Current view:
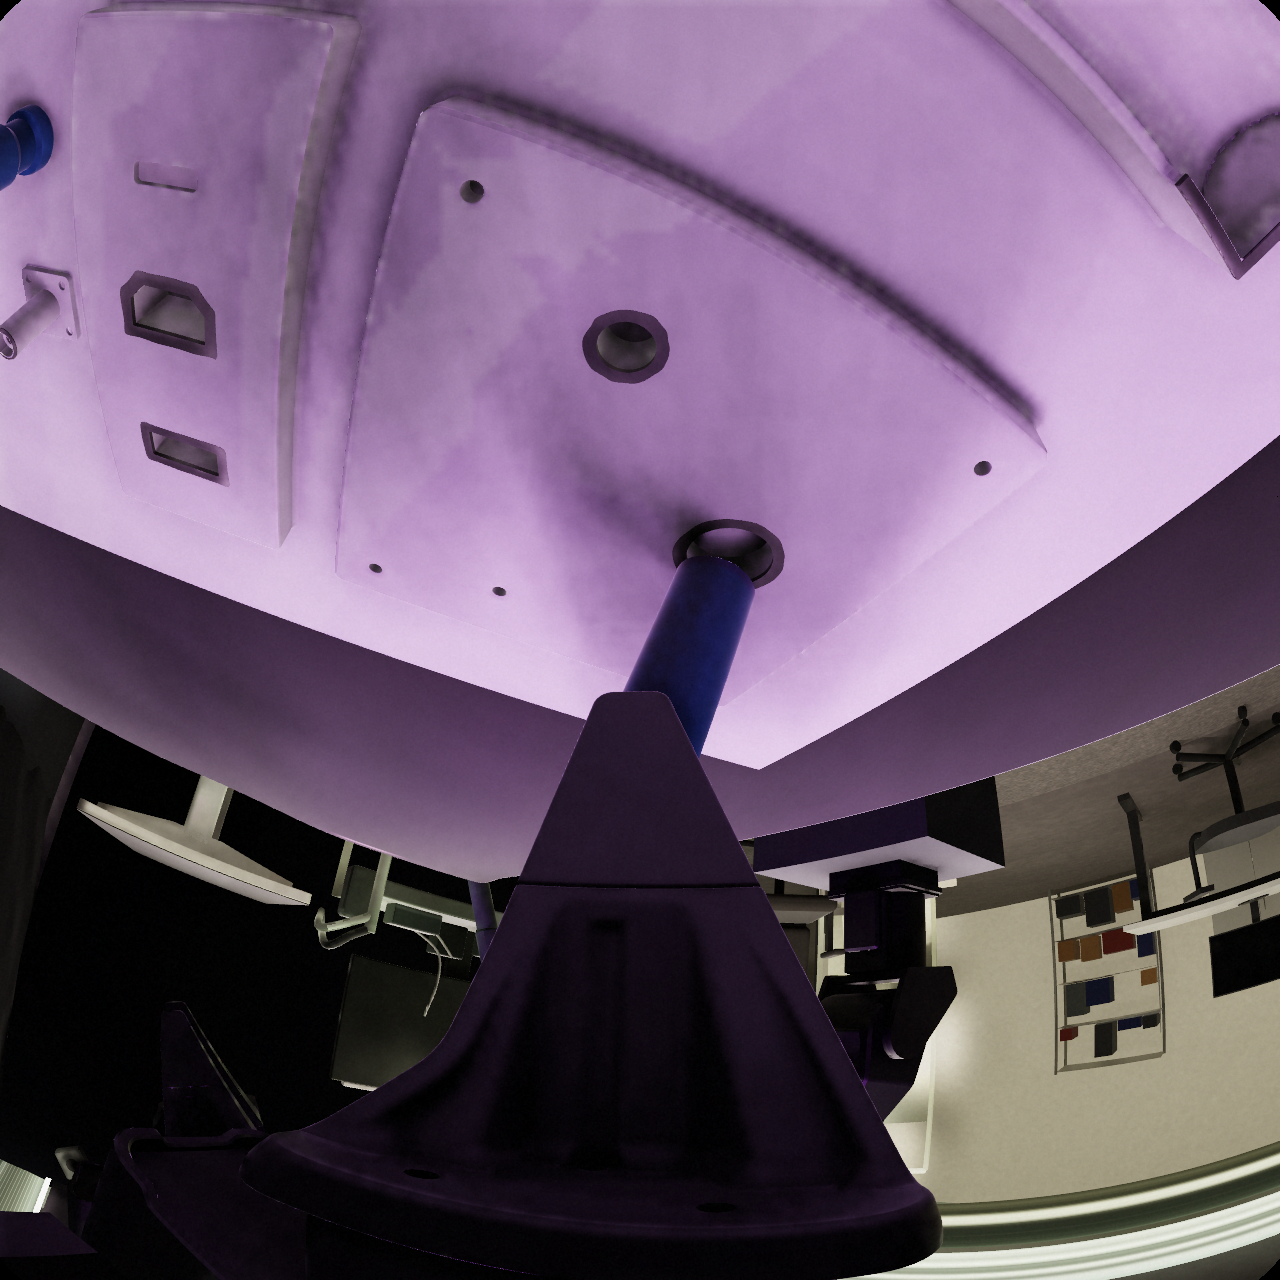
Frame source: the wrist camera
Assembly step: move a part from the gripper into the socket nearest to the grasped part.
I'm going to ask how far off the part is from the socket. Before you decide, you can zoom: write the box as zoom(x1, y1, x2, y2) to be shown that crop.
zoom(570, 480, 870, 780)
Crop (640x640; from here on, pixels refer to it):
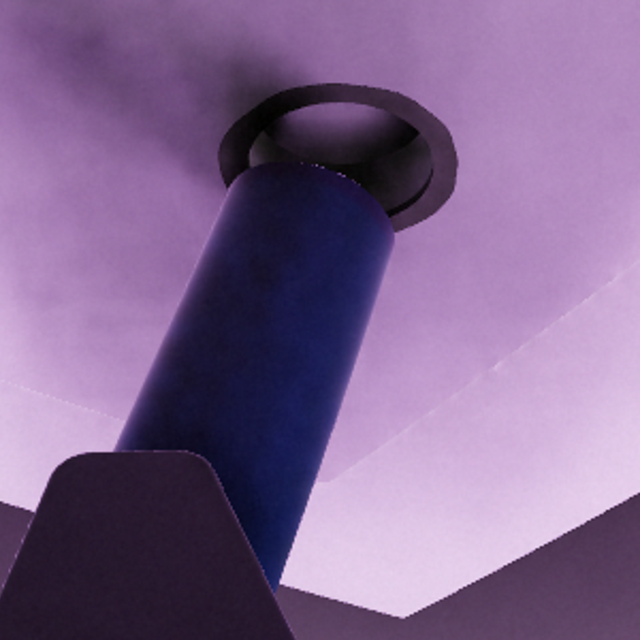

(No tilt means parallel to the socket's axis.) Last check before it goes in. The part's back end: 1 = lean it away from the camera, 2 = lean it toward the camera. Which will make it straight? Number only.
1

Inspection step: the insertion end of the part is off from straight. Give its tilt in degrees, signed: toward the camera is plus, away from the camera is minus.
-2°
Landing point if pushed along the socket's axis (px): x=312, y=184
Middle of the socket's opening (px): x=341, y=167

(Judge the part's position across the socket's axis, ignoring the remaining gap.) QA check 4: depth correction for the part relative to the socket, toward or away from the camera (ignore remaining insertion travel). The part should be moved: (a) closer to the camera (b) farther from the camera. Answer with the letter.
a

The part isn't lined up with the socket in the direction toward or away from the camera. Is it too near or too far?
Too far

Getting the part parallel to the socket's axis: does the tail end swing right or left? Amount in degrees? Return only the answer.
15° right

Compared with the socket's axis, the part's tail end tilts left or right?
Left

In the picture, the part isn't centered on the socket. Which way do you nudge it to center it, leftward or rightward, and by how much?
Rightward, 3 mm
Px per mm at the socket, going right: 10.8
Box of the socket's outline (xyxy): [248, 103, 433, 225]
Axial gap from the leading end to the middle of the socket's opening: 0.4 cm
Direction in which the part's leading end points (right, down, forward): [0.35, -0.78, 0.52]
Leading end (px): x=311, y=220
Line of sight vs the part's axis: 51°
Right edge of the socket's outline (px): x=434, y=170
